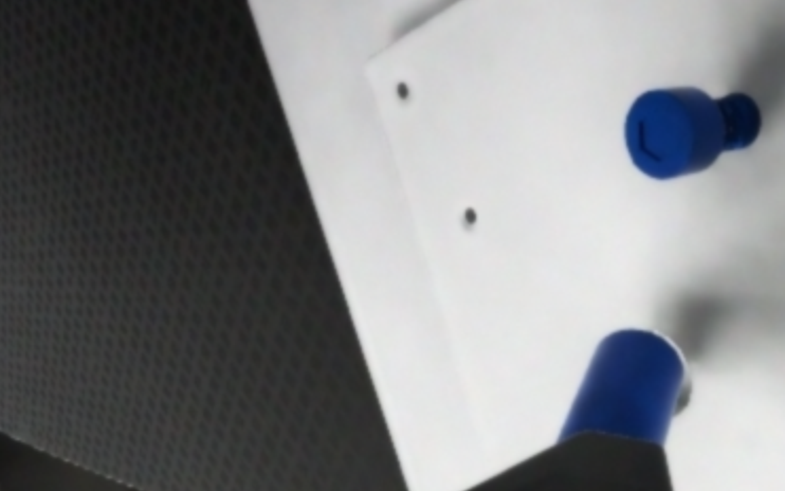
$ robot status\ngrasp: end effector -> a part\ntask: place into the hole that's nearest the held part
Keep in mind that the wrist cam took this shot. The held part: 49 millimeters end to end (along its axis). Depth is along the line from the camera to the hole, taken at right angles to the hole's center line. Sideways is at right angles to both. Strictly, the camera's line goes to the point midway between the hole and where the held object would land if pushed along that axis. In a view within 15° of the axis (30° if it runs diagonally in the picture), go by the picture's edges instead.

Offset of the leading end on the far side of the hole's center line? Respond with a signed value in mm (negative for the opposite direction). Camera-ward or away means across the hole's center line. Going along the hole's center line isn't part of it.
-6
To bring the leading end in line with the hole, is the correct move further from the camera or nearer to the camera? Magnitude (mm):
further, 6 mm
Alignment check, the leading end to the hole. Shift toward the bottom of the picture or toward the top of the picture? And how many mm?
down, 2 mm
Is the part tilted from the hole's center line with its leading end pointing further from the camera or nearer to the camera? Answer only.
further
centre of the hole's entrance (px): [653, 374]
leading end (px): [638, 366]
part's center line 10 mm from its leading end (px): [625, 402]
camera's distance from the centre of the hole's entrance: 16.5 cm
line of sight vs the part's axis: 38°
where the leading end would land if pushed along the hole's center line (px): [670, 351]
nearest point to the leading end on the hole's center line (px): [620, 390]
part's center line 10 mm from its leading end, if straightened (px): [599, 384]
